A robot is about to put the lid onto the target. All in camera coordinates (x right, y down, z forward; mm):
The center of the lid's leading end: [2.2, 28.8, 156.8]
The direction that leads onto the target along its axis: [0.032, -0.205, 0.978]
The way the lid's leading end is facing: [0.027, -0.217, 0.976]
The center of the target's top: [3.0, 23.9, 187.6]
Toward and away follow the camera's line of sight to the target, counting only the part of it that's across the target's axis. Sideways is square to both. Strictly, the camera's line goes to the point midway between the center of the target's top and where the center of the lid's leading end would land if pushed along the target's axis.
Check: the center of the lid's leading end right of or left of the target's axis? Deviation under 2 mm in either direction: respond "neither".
neither
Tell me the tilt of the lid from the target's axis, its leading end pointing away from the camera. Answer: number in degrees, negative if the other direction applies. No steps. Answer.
-1
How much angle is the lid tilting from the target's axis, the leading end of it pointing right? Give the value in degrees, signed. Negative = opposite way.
0
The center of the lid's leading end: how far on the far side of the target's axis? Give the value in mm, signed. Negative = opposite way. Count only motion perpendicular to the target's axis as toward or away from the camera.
-2
